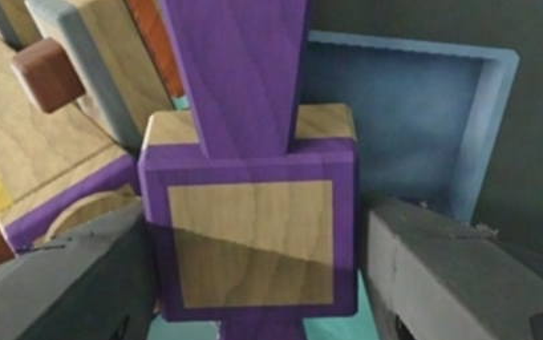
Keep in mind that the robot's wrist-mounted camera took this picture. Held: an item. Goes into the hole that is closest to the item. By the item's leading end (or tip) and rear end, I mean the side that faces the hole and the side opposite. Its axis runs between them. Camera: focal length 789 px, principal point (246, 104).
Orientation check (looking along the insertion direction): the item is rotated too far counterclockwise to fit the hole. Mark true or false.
True
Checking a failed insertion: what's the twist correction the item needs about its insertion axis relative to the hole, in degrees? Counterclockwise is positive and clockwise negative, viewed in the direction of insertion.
-9°
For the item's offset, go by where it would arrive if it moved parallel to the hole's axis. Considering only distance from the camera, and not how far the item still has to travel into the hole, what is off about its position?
It is too far from the camera
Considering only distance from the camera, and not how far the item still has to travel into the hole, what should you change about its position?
Move it closer to the camera
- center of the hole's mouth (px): (378, 142)
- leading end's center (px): (255, 185)
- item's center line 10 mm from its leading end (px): (254, 223)
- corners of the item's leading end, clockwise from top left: (150, 108), (350, 99), (349, 255), (171, 261)
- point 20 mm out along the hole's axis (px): (396, 217)
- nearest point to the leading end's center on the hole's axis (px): (380, 150)
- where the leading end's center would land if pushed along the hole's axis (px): (255, 177)
